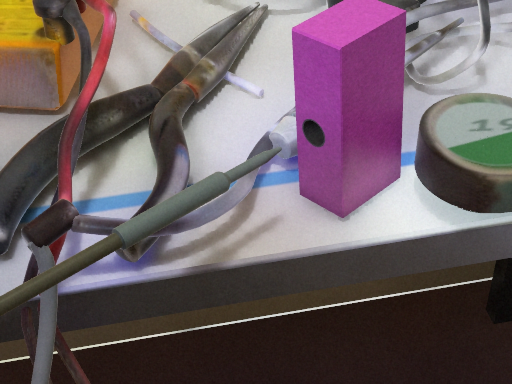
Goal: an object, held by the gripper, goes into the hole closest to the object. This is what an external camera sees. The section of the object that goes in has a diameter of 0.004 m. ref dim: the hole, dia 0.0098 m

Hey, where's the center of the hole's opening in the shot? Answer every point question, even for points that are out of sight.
(313, 133)
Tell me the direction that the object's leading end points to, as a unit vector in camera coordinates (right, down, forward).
[0.73, -0.43, 0.53]
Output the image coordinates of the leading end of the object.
(280, 148)
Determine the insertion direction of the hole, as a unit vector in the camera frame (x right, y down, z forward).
[0.72, -0.46, 0.52]
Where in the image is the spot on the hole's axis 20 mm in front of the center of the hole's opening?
(272, 158)
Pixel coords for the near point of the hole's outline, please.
(320, 128)
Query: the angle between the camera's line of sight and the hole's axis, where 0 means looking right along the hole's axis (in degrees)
54°
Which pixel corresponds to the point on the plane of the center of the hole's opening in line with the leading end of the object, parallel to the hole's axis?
(305, 133)
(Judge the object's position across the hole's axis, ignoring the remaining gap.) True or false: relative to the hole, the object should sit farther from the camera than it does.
False
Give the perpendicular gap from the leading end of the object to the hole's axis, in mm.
5 mm
